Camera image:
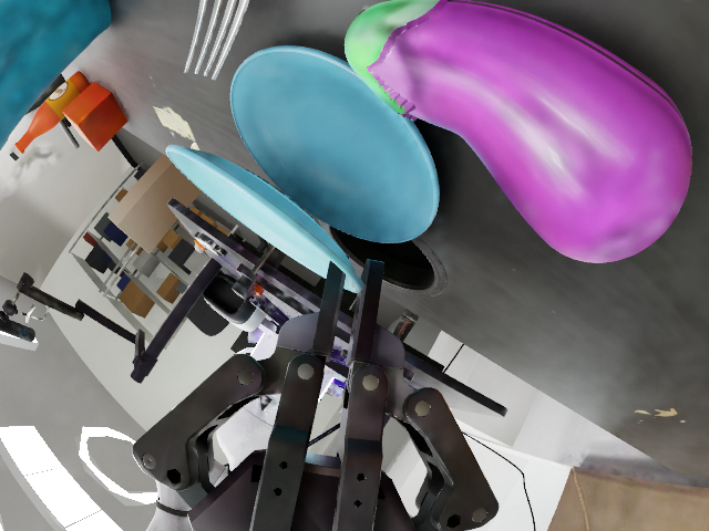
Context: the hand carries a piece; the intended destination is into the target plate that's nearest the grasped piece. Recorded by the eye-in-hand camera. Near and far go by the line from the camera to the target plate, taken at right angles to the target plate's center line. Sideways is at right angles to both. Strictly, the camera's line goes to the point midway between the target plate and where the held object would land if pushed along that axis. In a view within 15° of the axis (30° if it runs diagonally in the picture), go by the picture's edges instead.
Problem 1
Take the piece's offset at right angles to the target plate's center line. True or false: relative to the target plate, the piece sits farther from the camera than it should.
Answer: True

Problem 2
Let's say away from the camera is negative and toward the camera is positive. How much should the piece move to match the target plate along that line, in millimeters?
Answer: +15.6 mm
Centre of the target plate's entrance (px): [318, 160]
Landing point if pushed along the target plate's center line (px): [304, 171]
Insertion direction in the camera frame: [0.53, -0.78, 0.33]
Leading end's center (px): [276, 204]

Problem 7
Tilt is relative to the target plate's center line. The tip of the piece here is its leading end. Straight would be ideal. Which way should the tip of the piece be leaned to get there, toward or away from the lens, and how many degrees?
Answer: Away from the lens, 9°

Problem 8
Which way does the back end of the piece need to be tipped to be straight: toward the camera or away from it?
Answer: The back end needs to be tipped toward the camera.
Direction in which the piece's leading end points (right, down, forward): [0.54, -0.82, 0.16]
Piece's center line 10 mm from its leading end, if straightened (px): [261, 221]
